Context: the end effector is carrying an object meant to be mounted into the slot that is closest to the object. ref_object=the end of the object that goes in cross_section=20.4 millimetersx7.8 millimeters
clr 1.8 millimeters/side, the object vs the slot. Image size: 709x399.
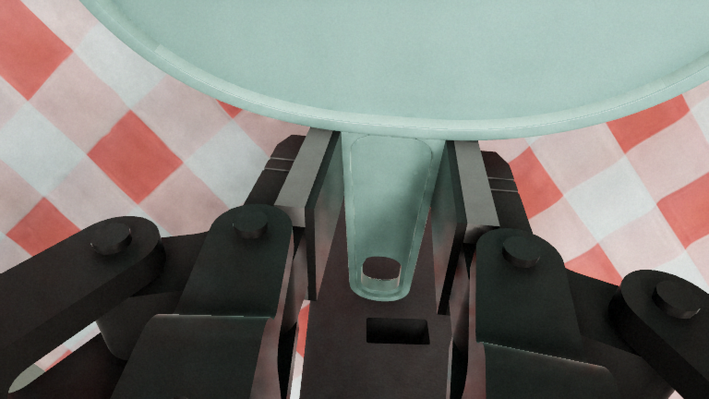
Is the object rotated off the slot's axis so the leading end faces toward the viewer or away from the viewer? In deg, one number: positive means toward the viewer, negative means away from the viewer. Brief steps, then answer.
If it were straight, the object would be seen about 39° from end-on
It's seen about 28° from end-on
Its back end leans 39 - 28 = 11° toward the viewer, so its leading end points away from the viewer
Final answer: -11

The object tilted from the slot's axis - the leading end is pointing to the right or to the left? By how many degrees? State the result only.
0 degrees

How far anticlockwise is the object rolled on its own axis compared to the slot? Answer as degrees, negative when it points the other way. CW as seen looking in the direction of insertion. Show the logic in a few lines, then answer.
Across its leading end, its midline runs from [364, 290] to [394, 293]
Matched to the slot, that would run from [363, 291] to [394, 291]
So it's rolled about 6° clockwise
Final answer: -6

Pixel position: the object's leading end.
[379, 291]

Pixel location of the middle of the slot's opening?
[397, 330]

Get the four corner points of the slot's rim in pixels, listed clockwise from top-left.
[366, 317], [426, 319], [430, 344], [366, 342]

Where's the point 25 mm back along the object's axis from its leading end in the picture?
[382, 253]

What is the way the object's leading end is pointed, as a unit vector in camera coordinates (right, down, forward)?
[0.00, 0.63, 0.77]

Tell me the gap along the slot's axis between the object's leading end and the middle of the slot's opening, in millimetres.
22.4
